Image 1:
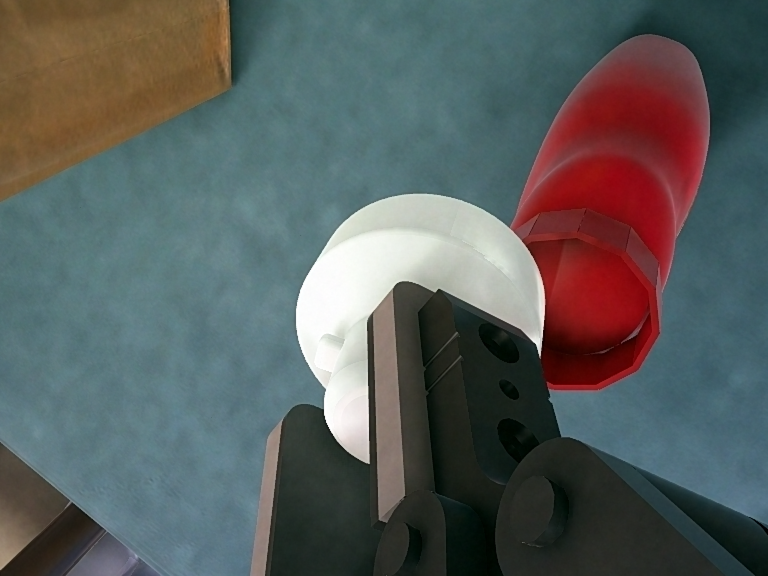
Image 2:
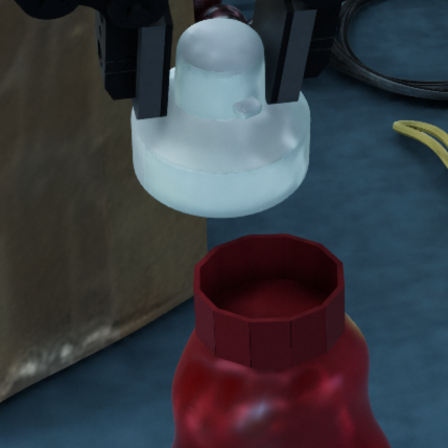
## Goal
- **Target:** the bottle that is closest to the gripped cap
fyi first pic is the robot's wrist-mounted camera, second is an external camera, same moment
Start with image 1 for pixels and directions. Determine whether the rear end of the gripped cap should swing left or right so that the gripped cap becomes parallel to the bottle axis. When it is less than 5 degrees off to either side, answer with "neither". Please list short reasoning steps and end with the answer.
Leading end at (428, 297)
10 mm back along its center line: (418, 327)
If it were straight, that would be at (411, 322)
The difference has a component of 8.0 px right
At about 5.78 px/mm, that's 8.0 / 5.78 = 1.4 mm
Its rear end leans asin(1.4 / 10) = 8° that way, so its leading end points left
Final answer: Left
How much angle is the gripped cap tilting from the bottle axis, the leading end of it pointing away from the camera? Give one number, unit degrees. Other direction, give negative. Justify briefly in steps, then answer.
If it were straight, the gripped cap would be seen about 32° from end-on
It's seen about 34° from end-on
Its rear end leans 34 - 32 = 2° away from the camera, so its leading end points toward the camera
Final answer: -2
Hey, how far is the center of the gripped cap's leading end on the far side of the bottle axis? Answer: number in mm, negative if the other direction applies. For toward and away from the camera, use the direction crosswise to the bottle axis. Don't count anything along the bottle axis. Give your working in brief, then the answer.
Image 1: leading end at (428, 297), bottle at (564, 315)
Image 2: leading end at (221, 159), bottle at (268, 276)
Let g be the gap along the axis, d the offset away from image 1's camera, and s the offset to the right in image 1
s ≈ -24.8 mm
In image 1 it looks 3.9 mm out along the axis: 0.48 g + 0.87 d + 0.15 s = 3.9
In image 2 it looks 27.9 mm out along the axis: 0.81 g - 0.28 d - 0.52 s = 27.9
Solving: g = 18.1 mm, d = -1.2 mm
Final answer: -1.2
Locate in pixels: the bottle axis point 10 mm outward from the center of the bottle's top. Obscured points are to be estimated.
(557, 340)
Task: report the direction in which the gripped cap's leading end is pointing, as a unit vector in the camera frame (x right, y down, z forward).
[0.23, -0.51, 0.83]
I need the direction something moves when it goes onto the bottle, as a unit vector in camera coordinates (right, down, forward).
[0.34, -0.42, 0.84]
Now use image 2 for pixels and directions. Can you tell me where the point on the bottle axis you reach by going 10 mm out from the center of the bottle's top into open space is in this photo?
(267, 241)
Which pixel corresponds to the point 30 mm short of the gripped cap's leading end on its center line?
(220, 59)
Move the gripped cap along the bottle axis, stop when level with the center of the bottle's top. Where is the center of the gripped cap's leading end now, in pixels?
(223, 223)
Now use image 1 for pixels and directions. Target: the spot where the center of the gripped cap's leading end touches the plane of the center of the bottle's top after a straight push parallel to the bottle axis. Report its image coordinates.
(454, 258)
